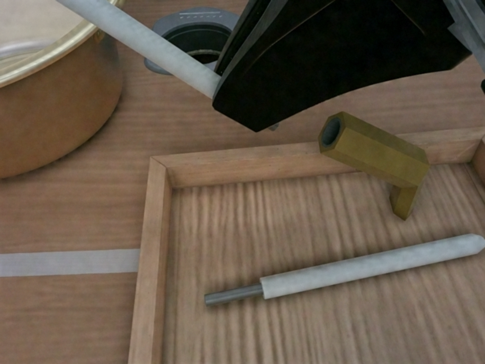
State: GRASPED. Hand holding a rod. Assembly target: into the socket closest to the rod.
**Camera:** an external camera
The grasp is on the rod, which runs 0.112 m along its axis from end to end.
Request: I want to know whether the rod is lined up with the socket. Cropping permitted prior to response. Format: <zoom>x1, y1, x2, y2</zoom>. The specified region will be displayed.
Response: <zoom>250, 100, 360, 210</zoom>
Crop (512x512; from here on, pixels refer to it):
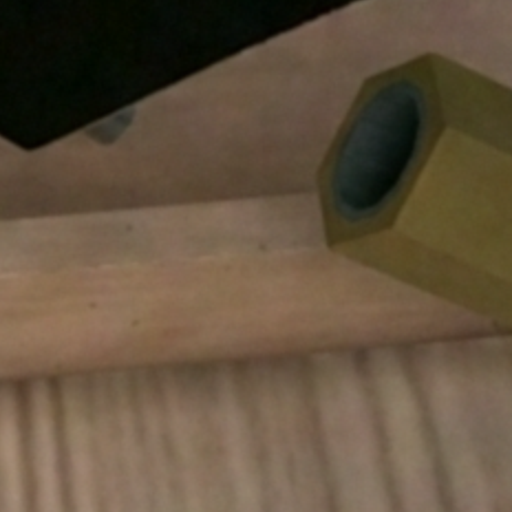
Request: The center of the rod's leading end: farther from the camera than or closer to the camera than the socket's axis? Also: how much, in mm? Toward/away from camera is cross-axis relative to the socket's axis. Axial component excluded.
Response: 8.5 mm farther
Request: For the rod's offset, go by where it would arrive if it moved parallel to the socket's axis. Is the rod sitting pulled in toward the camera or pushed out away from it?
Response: Pushed out away from the camera, 8.5 mm.
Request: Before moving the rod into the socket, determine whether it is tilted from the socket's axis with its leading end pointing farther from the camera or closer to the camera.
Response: Farther
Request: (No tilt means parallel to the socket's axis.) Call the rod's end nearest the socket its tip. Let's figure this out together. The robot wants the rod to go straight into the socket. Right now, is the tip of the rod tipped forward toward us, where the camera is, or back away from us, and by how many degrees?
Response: Back away from us, 4 degrees.
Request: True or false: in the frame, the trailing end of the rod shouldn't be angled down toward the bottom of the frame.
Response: False
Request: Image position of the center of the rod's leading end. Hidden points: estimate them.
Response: (118, 121)
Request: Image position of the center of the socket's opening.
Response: (377, 151)
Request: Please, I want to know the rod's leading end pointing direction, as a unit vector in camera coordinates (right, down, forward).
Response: [0.78, 0.43, 0.45]
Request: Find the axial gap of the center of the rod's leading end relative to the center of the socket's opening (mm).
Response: 17.7
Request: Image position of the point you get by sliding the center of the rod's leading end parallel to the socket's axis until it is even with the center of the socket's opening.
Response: (299, 199)
